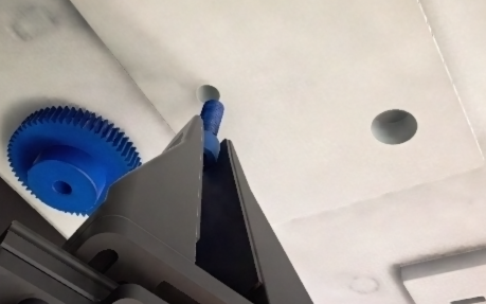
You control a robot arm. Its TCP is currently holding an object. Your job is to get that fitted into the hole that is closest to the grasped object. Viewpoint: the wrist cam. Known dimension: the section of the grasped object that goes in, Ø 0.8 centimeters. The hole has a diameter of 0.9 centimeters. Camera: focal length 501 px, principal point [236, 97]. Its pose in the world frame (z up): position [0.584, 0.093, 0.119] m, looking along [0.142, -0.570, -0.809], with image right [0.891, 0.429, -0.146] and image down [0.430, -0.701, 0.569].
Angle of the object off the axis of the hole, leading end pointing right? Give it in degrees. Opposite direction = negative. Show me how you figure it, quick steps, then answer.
Leading end at [213, 107]
10 mm back along its center line: [208, 124]
If it were straight, that would be at [208, 124]
The difference has a component of 0.1 px left
At about 2.8 px/mm, that's 0.1 / 2.8 = 0.0 mm
Its back end leans asin(0.0 / 10) = 0° that way
Answer: 0

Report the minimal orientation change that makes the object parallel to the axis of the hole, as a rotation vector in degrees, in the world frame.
[-1, 0, 0]

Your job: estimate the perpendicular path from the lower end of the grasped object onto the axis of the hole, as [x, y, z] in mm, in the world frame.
[-3.5, -1.1, 0.0]

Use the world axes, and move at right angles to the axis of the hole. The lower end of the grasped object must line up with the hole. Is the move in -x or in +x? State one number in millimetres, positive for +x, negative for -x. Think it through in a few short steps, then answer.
Move right ≈ -3.6 mm, along [0.99, 0.17, 0.00]
Move away from the camera ≈ 0.5 mm, along [0.17, -0.99, 0.00]
x: -3.6 × 0.99 + 0.5 × 0.17 = -3.5 mm
Answer: -3.5

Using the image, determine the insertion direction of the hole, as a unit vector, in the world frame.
[0.00, 0.00, -1.00]
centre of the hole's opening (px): [208, 94]
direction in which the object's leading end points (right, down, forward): [0.16, -0.59, 0.79]
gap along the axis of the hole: 7.4 mm
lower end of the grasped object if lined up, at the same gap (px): [204, 106]
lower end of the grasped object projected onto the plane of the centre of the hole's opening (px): [217, 96]
